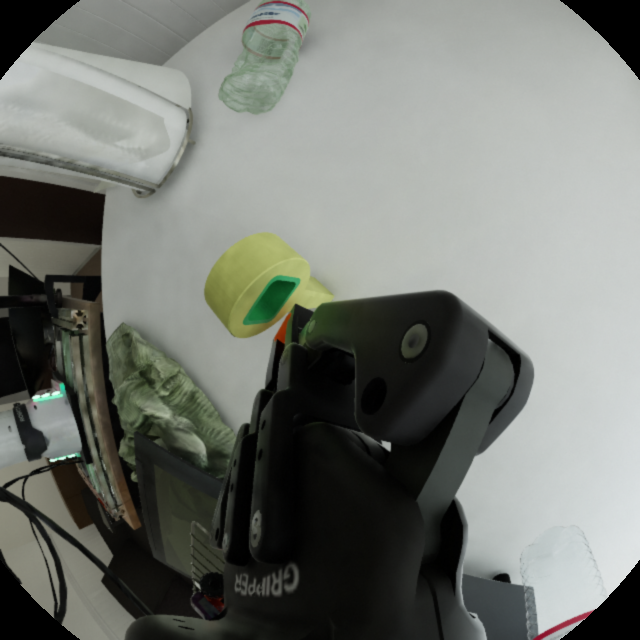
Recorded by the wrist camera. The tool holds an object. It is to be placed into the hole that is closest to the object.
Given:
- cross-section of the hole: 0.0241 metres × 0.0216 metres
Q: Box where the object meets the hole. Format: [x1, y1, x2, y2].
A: [210, 250, 310, 350]
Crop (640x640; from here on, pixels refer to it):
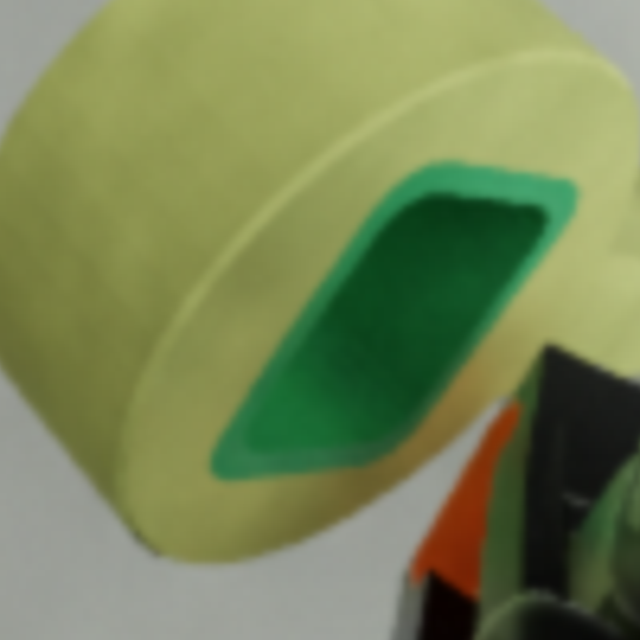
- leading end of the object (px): (481,463)
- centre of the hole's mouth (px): (399,327)
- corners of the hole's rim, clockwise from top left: (406,188), (564,208), (394,440), (225,457)
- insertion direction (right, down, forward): [-0.69, -0.67, 0.27]
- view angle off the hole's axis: 65°
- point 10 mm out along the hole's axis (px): (487,418)
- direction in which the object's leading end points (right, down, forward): [-0.82, -0.57, 0.06]
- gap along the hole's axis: 7.5 mm
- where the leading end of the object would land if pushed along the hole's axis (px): (420,399)
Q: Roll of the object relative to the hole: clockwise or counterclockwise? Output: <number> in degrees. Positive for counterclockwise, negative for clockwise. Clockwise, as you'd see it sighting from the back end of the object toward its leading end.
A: 8
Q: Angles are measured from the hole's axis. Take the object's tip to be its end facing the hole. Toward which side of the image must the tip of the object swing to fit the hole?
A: Right
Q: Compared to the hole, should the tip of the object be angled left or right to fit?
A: Right.
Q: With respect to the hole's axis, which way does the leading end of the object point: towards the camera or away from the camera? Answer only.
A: towards
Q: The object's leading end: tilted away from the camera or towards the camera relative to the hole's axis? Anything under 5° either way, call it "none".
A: towards
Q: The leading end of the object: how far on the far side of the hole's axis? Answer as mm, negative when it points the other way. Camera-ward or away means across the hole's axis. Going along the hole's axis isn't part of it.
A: 12.4
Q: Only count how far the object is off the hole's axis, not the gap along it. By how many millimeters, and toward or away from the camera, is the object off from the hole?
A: 12.4 mm away from the camera.
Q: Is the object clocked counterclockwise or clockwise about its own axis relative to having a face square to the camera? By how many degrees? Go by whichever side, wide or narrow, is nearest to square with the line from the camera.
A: counterclockwise, 30°
